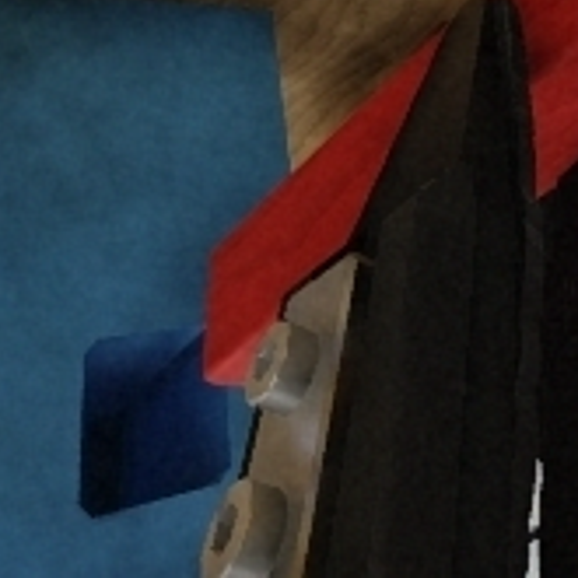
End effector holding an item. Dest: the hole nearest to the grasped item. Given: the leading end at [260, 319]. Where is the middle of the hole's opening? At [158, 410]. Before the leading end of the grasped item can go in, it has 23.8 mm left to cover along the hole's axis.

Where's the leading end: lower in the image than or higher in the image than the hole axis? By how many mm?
3.5 mm higher
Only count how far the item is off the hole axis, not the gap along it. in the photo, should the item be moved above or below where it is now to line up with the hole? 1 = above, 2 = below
2
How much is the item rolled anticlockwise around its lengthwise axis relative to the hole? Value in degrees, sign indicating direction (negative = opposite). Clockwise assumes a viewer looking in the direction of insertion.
-9
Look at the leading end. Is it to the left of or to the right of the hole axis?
Right
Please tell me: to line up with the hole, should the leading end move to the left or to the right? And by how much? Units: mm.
2.2 mm left
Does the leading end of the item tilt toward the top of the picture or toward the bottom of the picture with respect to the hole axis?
Down
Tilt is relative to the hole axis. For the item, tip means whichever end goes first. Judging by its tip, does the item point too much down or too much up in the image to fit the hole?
down
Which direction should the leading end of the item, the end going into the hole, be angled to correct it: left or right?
right
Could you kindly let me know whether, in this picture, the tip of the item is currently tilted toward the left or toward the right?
The tip is tilted toward the left.
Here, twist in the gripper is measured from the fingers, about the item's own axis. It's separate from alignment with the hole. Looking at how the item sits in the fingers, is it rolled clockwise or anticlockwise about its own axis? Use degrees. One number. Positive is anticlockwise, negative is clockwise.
12
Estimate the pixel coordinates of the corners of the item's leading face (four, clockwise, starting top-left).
[205, 246], [312, 262], [316, 394], [195, 389]
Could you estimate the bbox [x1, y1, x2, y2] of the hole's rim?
[78, 321, 231, 521]
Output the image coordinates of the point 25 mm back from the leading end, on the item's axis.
[366, 222]
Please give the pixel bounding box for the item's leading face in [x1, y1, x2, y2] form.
[195, 246, 316, 394]
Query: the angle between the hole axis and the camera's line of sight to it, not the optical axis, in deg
28
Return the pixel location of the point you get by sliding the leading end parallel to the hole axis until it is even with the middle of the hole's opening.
[180, 389]
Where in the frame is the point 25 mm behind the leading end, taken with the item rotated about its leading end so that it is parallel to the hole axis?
[355, 234]
